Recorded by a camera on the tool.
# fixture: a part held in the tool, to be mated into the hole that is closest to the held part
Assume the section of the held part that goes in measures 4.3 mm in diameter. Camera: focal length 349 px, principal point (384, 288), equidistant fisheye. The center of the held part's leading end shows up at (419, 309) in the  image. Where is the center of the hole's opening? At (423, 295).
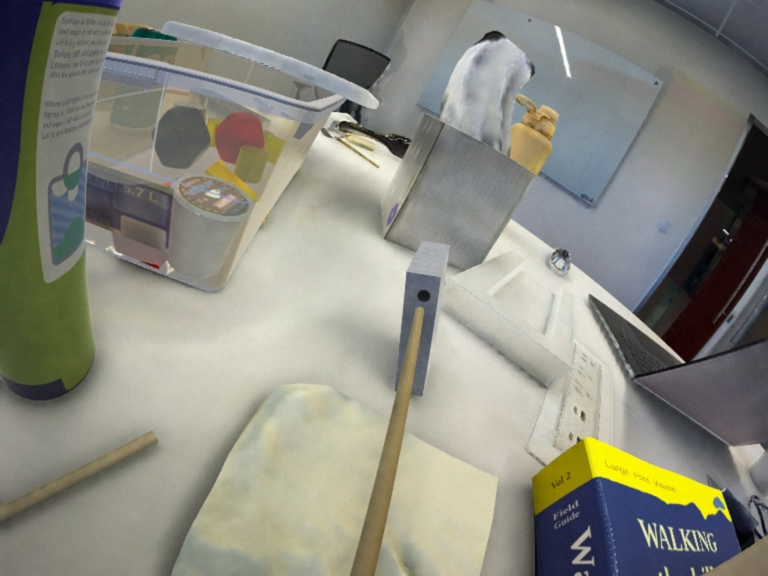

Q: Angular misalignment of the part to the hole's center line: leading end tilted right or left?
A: left

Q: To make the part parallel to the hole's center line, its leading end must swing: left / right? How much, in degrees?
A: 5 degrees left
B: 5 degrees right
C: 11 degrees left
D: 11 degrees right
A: B

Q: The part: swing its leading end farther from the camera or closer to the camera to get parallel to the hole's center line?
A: farther

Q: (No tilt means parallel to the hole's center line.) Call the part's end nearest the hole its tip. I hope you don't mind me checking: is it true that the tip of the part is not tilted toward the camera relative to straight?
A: No

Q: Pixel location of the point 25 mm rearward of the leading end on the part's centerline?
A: (412, 348)

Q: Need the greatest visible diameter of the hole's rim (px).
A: 13

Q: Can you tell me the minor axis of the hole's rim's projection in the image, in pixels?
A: 12

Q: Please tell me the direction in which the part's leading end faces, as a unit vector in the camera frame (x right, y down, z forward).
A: [0.19, -0.51, 0.84]

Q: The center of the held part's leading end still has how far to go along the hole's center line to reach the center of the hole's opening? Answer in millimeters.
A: 10.4 mm

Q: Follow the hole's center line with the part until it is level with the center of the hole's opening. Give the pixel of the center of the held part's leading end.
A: (423, 299)
